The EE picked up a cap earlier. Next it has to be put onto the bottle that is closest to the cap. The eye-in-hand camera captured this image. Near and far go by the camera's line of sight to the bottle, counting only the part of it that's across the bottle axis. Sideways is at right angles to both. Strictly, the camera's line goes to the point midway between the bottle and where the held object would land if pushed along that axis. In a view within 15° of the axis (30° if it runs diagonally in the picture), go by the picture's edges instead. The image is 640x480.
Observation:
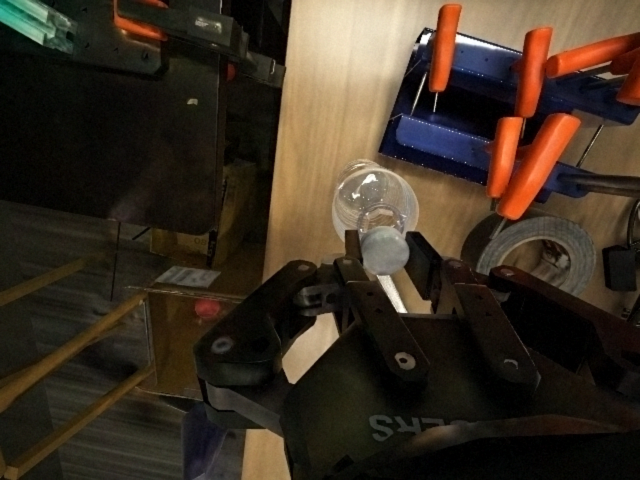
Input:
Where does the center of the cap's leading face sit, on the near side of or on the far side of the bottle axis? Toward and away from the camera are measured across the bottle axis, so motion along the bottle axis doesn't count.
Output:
Far side
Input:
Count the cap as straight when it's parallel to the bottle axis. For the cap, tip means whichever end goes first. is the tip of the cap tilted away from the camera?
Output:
no
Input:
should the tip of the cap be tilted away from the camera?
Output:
yes
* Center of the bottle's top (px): [382, 228]
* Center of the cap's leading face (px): [381, 246]
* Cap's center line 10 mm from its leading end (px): [384, 256]
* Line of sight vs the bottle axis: 18°
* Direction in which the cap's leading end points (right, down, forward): [0.02, -0.50, 0.87]
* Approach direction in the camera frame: [0.08, -0.33, 0.94]
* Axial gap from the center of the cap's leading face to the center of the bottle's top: 12 mm
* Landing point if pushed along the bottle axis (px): [379, 239]
